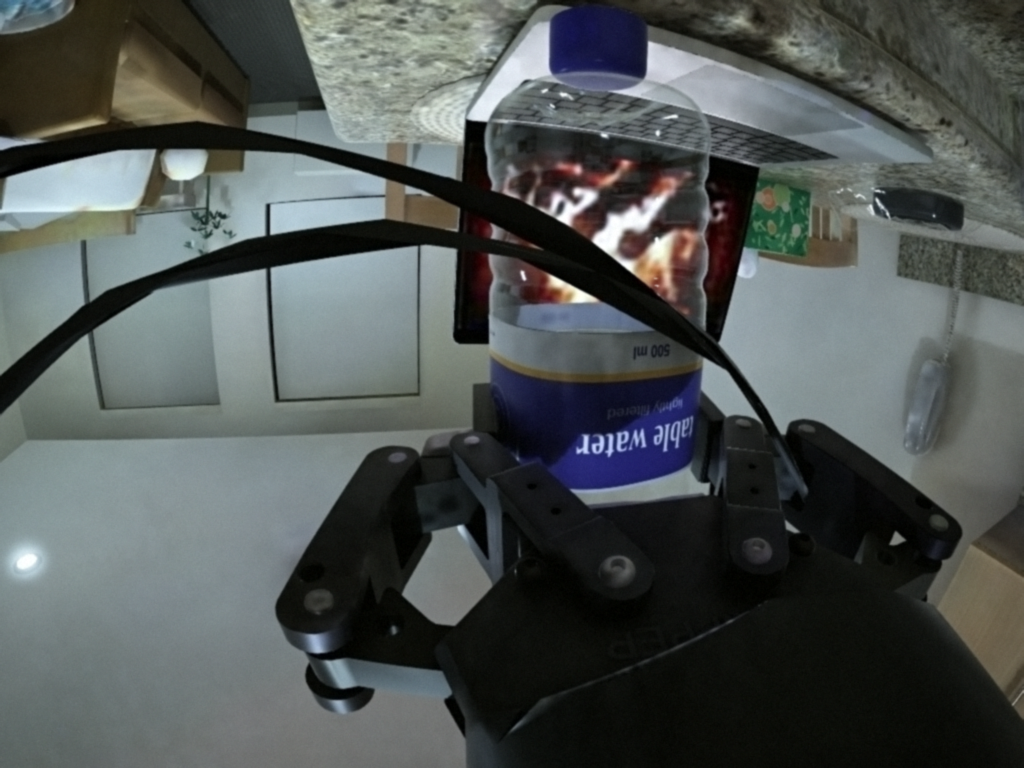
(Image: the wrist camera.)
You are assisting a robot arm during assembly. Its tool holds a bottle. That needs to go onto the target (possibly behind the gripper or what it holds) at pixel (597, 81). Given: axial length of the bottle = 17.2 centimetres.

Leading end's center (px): (594, 97)
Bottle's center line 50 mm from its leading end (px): (595, 261)
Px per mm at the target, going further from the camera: 0.9
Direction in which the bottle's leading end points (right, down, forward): [-0.01, -0.96, -0.28]
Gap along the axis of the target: 8.1 mm
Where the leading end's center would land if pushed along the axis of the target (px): (595, 72)

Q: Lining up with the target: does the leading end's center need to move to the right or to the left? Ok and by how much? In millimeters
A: Right, 0.8 mm

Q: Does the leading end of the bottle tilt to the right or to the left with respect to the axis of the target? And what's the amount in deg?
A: Left, 3.4°

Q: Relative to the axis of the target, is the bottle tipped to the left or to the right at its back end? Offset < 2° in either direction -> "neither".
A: Right

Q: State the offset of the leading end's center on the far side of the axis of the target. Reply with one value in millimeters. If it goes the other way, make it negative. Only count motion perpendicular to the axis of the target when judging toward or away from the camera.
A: -8.6

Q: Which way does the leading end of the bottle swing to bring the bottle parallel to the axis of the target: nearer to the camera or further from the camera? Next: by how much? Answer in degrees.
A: Nearer, 0.6°
